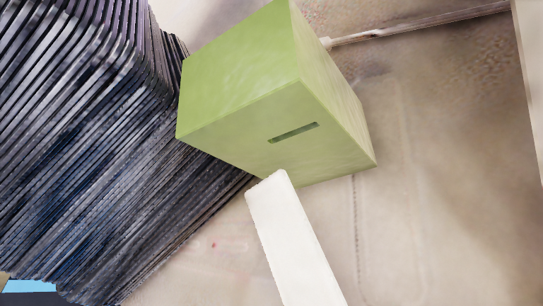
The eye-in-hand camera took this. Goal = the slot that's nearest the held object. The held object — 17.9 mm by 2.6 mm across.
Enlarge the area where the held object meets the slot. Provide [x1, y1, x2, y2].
[200, 6, 500, 306]
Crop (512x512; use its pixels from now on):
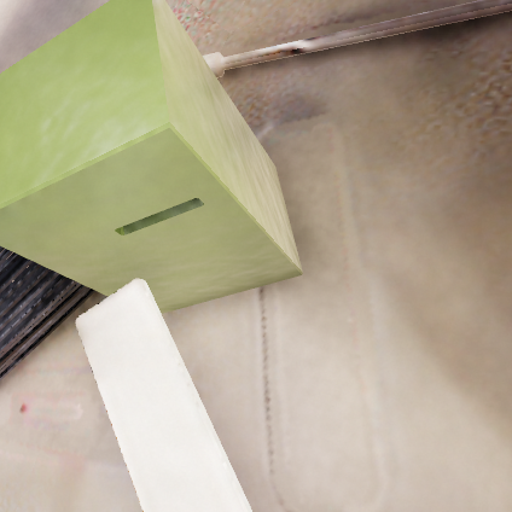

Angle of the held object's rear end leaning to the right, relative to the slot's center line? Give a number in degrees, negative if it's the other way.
17.6

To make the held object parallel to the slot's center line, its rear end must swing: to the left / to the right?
Left

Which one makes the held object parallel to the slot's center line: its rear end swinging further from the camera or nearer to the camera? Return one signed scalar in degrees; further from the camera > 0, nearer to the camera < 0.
2.5

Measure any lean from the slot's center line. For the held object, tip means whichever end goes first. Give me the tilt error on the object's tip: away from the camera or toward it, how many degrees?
Away from the camera, 2.5°

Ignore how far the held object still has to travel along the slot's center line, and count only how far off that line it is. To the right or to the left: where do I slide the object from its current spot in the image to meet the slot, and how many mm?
To the right, 11.3 mm

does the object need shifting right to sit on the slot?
yes

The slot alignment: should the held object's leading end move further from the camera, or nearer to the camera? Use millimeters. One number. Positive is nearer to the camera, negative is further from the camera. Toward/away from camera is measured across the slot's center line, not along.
12.7

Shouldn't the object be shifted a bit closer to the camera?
Yes
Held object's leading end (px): [108, 299]
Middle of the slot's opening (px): [157, 217]
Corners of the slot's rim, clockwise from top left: [113, 230], [197, 197], [205, 204], [122, 236]
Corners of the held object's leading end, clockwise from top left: [72, 319], [138, 275], [145, 277], [79, 321]
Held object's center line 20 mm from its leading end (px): [145, 389]
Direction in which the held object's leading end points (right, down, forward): [-0.36, -0.80, 0.47]

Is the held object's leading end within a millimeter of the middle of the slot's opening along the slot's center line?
No
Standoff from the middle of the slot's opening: 10.9 mm
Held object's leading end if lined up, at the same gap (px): [163, 269]
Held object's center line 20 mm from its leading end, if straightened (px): [113, 398]
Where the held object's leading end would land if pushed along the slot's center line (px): [105, 251]
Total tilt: 17.8 deg
